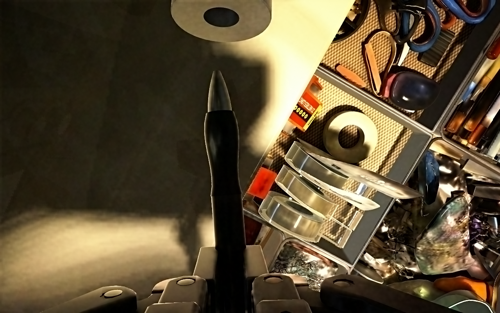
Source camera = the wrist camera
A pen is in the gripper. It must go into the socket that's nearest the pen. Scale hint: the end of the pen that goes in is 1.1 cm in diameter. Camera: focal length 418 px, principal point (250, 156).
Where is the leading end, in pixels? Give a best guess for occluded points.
(216, 70)
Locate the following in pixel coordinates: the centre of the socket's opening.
(221, 17)
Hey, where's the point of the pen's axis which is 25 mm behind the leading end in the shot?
(221, 134)
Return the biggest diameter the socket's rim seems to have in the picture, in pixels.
36
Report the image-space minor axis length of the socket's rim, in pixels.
20
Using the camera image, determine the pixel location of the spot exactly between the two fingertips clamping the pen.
(232, 272)
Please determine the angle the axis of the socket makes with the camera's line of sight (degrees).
59
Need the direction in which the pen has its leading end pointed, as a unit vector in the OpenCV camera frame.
[-0.08, -0.99, 0.07]
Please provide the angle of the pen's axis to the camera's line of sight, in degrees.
74
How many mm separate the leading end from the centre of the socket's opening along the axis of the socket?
19.1 mm
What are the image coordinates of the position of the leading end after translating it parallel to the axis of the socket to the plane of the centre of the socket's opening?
(219, 26)
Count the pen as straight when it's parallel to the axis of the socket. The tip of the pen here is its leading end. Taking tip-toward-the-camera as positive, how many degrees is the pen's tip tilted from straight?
9 degrees
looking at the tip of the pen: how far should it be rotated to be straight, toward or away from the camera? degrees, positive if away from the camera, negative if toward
+9°
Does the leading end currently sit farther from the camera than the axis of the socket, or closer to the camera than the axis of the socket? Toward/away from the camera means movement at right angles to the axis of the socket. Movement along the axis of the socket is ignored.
Farther
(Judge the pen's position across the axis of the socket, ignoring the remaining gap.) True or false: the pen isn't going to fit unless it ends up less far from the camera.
True
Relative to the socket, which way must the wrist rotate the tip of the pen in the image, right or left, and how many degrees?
Right, 7 degrees
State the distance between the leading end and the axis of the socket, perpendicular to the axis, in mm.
6.3
